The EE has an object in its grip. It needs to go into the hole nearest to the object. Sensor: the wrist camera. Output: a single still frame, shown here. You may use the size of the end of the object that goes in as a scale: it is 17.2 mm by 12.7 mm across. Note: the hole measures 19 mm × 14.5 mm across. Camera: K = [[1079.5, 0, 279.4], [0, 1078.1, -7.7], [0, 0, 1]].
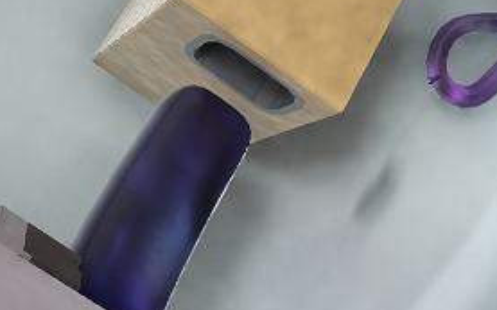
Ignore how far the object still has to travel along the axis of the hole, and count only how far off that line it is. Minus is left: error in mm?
-2 mm
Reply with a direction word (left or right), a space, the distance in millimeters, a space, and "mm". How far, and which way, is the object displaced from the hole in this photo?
left 2 mm
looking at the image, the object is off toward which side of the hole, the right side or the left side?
the left side
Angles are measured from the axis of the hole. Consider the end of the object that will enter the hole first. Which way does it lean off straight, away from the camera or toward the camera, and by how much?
Away from the camera, 3.5°
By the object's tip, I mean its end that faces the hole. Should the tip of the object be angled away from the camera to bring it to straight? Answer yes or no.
no
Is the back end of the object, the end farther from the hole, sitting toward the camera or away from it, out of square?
Toward the camera
